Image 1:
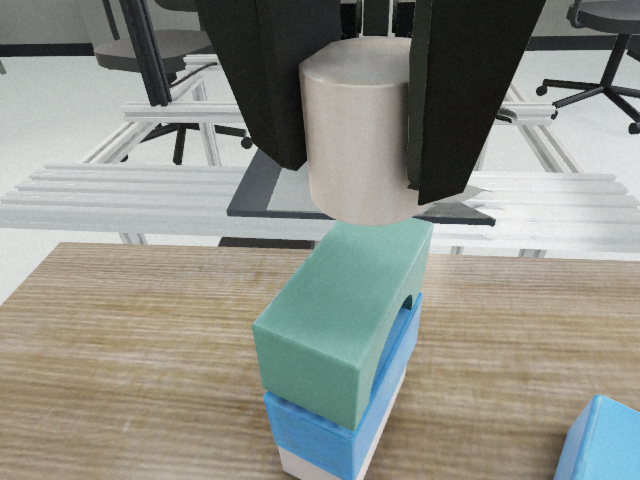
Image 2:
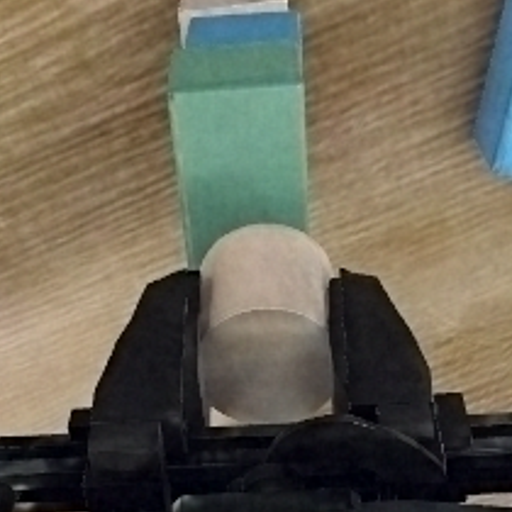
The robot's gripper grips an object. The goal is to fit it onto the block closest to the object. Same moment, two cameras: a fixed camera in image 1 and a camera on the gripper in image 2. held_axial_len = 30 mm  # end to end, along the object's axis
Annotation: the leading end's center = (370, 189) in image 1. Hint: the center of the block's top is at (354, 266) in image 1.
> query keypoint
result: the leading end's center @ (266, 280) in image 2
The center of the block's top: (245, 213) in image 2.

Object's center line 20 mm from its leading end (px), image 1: (371, 108)
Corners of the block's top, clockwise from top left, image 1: (350, 200), (435, 221), (359, 369), (249, 323)
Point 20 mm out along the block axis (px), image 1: (355, 208)
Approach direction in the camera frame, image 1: [0.04, 0.78, 0.62]
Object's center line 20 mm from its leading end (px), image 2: (267, 337)
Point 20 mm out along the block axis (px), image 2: (244, 256)
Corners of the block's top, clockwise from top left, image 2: (166, 91), (304, 82), (313, 320), (194, 326)
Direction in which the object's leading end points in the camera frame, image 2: [-0.01, -0.61, 0.79]
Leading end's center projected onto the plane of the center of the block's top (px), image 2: (265, 219)
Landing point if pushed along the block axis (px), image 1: (366, 274)

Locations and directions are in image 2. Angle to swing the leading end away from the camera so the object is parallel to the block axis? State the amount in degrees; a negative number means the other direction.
3

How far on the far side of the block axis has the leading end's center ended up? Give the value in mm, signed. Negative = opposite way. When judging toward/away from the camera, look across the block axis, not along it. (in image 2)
1.4

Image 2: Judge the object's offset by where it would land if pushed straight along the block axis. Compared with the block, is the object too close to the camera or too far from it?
Too far

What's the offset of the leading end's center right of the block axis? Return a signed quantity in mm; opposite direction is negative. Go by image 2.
4.7

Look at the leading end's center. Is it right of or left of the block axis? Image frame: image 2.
Right
